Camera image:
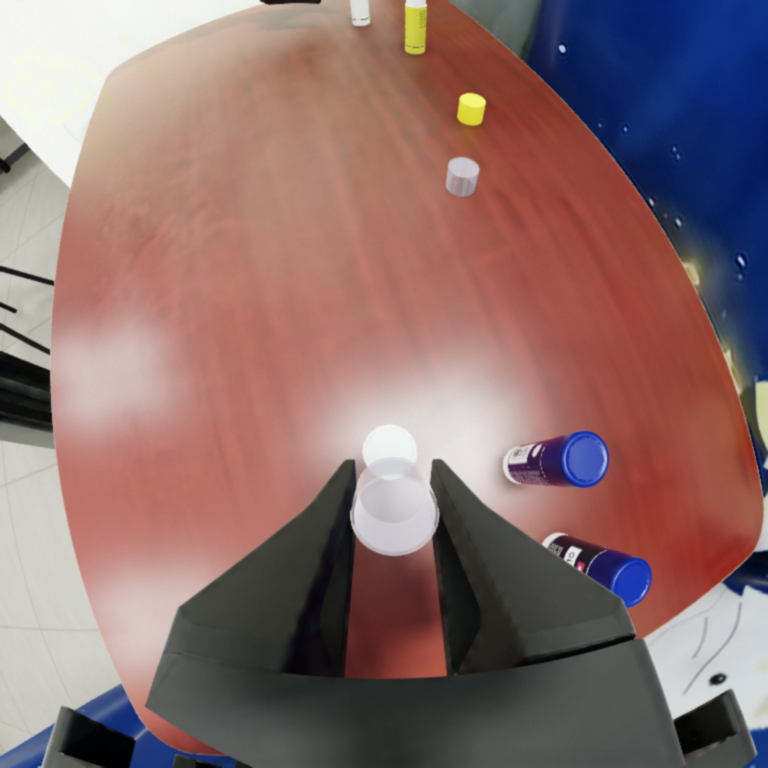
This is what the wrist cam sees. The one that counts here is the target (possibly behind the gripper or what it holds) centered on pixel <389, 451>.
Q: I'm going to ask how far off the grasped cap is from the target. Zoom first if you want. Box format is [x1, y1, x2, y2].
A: [300, 360, 510, 570]
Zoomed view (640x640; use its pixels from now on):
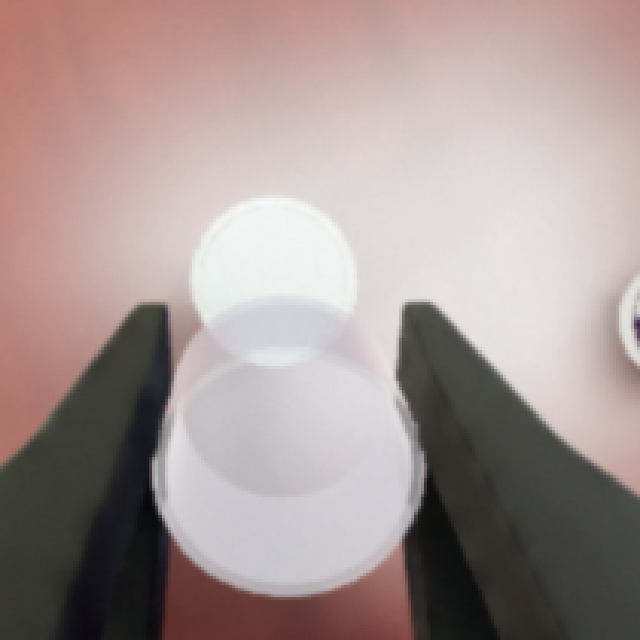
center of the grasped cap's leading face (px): [283, 402]
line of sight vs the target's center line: 3°
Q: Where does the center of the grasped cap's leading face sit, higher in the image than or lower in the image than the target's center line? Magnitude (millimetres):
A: 15 mm lower
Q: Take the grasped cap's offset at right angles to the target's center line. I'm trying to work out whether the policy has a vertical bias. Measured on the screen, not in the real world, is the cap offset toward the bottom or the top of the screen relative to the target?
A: Bottom
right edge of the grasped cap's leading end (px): [394, 400]
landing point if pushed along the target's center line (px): [285, 392]
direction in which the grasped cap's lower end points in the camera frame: [0.00, -0.01, 1.00]
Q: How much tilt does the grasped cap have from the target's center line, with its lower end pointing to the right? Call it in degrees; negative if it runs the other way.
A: -2
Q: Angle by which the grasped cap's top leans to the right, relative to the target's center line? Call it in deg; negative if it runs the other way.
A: 2
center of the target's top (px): [273, 279]
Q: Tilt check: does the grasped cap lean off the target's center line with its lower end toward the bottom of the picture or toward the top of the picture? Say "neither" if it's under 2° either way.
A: up
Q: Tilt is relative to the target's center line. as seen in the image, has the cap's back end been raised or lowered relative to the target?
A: it's been lowered.
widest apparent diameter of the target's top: 167 px
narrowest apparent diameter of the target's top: 163 px
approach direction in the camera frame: [0.03, 0.23, 0.97]
